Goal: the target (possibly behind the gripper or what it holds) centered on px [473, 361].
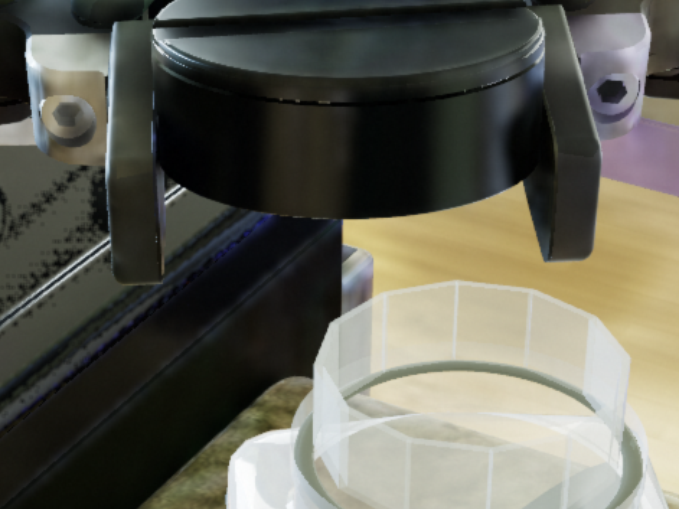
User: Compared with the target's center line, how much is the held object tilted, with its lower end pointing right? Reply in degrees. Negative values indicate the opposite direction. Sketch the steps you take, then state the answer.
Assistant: Lower end at (349, 150)
10 mm back along its center line: (348, 83)
If it were straight, that would be at (350, 87)
The difference has a component of 2.0 px left
At about 7.07 px/mm, that's 2.0 / 7.07 = 0.3 mm
Its upper end leans asin(0.3 / 10) = 2° that way, so its lower end points right
Final answer: 2
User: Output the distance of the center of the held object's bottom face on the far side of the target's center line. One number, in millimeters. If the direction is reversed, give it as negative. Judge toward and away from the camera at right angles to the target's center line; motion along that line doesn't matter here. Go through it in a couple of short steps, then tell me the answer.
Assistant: Lower end at (349, 150), target at (473, 361)
Gap along the axis ≈ 37.5 mm
Pushed straight on, it lands at (345, 369)
Its miss has a component of 12.5 px towards the camera
Scale that way ≈ 3.53 px/mm
Offset = 12.5 / 3.53 = 3.5 mm
Final answer: -3.5
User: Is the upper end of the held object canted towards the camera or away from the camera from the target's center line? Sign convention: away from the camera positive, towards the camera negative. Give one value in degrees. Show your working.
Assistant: Lower end at (349, 150)
10 mm back along its center line: (348, 83)
If it were straight, that would be at (350, 87)
The difference has a component of 3.9 px away from the camera
At about 3.06 px/mm, that's 3.9 / 3.06 = 1.3 mm
Its upper end leans asin(1.3 / 10) = 7° that way, so its lower end points towards the camera
Final answer: 7
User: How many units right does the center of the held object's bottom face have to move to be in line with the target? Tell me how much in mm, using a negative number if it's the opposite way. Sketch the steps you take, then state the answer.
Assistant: Lower end at (349, 150), target at (473, 361)
Gap along the axis ≈ 37.5 mm
Pushed straight on, it lands at (345, 369)
Its miss has a component of 127.1 px left
Scale that way ≈ 6.51 px/mm
Offset = 127.1 / 6.51 = 19.5 mm
Final answer: 19.5
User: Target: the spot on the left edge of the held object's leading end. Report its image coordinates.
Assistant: (157, 148)
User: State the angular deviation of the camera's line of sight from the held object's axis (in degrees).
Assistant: 70°
